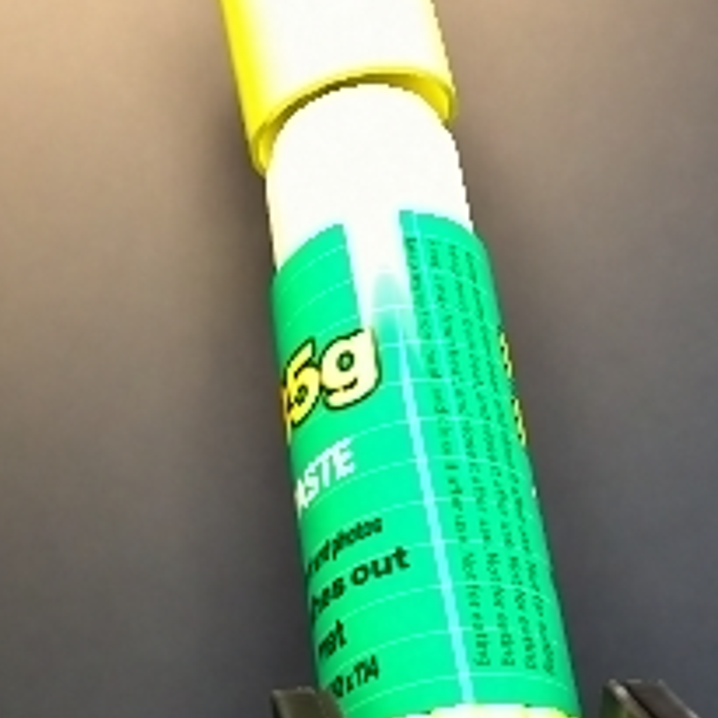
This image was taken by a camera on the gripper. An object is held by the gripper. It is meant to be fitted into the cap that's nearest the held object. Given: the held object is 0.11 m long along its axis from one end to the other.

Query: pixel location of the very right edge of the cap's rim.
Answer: [448, 105]
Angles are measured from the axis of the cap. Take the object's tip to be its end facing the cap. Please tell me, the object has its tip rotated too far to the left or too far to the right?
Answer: Too far to the right.
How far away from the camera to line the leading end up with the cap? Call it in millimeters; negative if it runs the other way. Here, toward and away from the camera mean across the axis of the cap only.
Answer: 1.5
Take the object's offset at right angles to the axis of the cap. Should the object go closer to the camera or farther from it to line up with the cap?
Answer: Farther
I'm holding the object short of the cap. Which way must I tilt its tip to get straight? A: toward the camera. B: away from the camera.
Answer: A
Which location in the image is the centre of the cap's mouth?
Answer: [353, 133]
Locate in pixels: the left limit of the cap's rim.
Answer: [260, 161]
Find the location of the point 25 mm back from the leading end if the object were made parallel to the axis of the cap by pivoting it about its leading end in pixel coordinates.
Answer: [392, 307]
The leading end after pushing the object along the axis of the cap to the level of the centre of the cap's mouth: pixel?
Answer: [351, 128]
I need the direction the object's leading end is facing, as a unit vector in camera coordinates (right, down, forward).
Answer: [-0.07, -0.90, 0.43]
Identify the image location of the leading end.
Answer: [356, 150]
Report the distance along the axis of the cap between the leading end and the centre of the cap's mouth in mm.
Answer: 3.7 mm
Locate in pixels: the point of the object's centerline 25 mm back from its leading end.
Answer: [379, 288]
